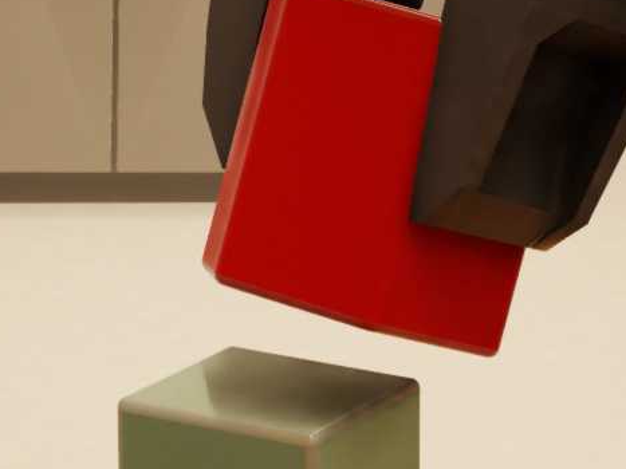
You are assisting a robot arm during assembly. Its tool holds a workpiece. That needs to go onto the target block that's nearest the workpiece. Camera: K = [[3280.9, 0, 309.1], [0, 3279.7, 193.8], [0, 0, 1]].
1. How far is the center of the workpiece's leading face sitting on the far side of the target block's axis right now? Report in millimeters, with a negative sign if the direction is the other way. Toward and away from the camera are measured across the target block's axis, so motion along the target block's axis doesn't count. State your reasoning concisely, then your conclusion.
Lower end at [344, 312], target block at [271, 385]
Gap along the axis ≈ 10.3 mm
Pushed straight on, it lands at [341, 389]
Its miss has a component of 2.0 px nearer to the camera
Scale that way ≈ 2.35 px/mm
Offset = 2.0 / 2.35 = 0.9 mm
Answer: -0.9

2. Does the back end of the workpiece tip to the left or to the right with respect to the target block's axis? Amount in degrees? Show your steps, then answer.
Lower end at [344, 312]
30 mm back along its center line: [408, 88]
If it were straight, that would be at [351, 84]
The difference has a component of 57.9 px to the right
At about 7.87 px/mm, that's 57.9 / 7.87 = 7.4 mm
Its back end leans asin(7.4 / 30) = 14° that way, so its lower end points to the left
Answer: 14° right

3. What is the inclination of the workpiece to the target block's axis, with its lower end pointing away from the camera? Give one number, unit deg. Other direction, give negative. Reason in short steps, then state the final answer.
If it were straight, the workpiece would be seen about 74° from end-on
It's seen about 86° from end-on
Its back end leans 86 - 74 = 12° further from the camera, so its lower end points nearer to the camera
Answer: -12

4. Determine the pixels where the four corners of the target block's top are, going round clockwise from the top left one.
[113, 394], [230, 339], [425, 377], [316, 435]

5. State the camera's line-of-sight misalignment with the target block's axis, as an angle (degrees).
72

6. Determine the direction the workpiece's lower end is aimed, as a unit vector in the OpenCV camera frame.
[-0.27, 0.96, 0.03]
